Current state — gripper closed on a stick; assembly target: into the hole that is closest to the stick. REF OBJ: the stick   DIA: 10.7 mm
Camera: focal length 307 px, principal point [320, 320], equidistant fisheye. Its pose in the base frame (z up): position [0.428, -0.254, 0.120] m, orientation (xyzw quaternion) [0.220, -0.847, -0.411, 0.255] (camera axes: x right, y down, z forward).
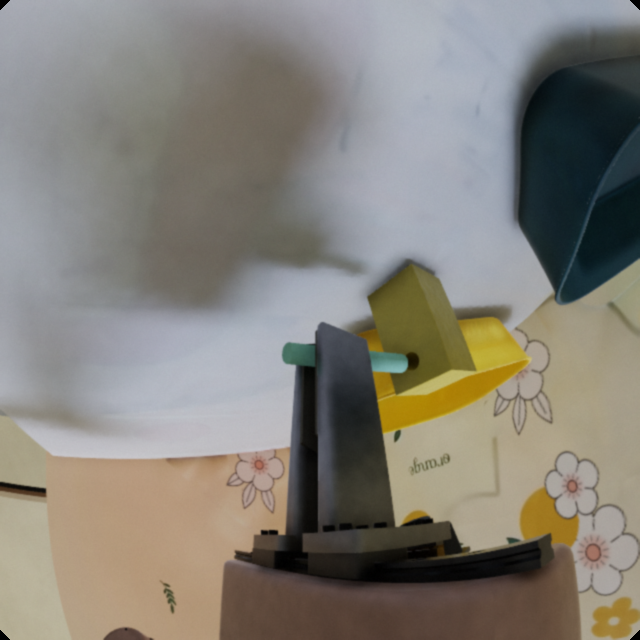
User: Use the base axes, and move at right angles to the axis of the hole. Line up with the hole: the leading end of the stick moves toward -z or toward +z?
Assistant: -z
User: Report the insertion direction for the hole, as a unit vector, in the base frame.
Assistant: [-1.00, 0.00, 0.00]
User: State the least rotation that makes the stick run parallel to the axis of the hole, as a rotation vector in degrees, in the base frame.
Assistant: [0, -2, -4]
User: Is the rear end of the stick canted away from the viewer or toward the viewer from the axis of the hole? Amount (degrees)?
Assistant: away, 4°
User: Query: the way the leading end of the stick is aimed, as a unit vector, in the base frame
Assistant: [-1.00, -0.07, 0.03]
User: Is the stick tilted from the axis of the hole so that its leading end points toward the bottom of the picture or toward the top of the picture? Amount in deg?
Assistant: up, 1°
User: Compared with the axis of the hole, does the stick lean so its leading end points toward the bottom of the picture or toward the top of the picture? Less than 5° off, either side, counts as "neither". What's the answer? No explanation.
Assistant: neither
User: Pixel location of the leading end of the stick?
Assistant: [401, 363]
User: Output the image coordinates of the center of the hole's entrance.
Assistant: [411, 361]
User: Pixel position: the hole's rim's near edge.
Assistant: [419, 362]
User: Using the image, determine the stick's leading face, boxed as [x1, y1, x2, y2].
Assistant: [394, 354, 408, 373]
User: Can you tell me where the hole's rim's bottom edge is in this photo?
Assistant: [410, 370]
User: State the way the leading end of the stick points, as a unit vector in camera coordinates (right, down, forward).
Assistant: [0.82, 0.15, 0.56]
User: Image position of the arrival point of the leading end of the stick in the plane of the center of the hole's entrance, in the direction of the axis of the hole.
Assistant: [413, 364]
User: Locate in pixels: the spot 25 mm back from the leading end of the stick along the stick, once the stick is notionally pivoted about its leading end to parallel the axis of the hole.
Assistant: [372, 360]
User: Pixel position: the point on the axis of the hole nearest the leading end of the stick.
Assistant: [398, 359]
